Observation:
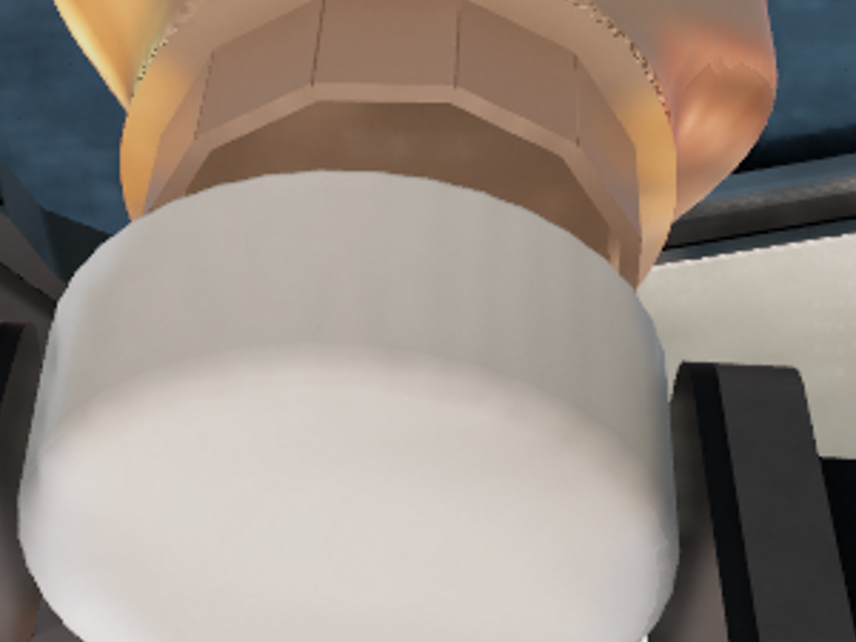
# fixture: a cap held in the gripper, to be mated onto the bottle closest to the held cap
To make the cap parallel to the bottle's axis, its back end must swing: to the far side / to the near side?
near side

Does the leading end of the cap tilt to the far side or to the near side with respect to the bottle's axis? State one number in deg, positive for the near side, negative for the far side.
+7

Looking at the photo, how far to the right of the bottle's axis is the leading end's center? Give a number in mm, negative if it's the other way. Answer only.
-1.6

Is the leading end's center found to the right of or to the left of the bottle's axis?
left
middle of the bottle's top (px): [388, 284]
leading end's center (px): [357, 382]
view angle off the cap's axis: 52°
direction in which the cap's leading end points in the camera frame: [0.08, -0.74, 0.67]
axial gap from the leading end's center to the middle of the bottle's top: 9.7 mm
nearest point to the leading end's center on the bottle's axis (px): [381, 382]
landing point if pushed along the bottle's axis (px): [365, 284]
